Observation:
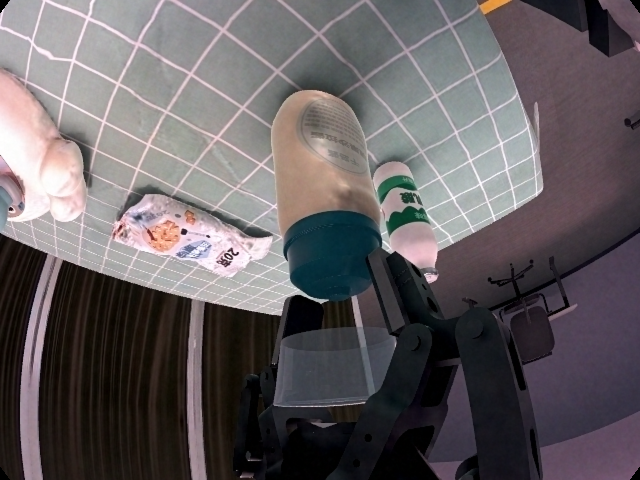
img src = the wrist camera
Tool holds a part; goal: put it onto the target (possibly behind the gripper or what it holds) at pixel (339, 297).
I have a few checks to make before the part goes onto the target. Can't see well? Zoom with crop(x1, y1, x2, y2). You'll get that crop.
crop(260, 280, 430, 450)
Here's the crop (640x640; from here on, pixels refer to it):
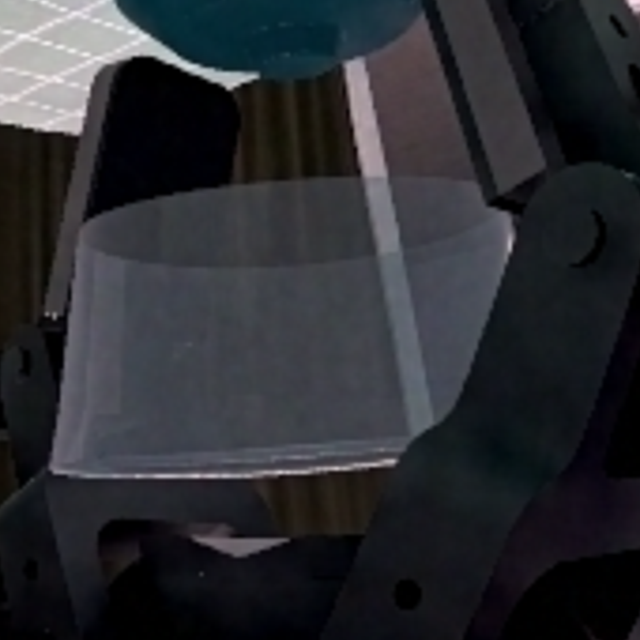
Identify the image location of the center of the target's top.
(297, 67)
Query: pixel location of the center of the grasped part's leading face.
(293, 230)
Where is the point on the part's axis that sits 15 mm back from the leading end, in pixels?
(302, 361)
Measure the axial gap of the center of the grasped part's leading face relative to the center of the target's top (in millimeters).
19.6
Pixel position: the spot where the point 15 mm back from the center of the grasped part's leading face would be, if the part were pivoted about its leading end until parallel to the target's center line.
(307, 361)
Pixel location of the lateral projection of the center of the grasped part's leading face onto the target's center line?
(317, 228)
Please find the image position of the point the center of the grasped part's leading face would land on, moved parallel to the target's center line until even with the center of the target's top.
(275, 69)
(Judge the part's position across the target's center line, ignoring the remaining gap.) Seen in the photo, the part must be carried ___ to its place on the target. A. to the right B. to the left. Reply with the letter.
A
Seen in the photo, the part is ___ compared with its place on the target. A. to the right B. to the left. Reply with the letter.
B
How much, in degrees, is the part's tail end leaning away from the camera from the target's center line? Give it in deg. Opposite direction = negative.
-1.9
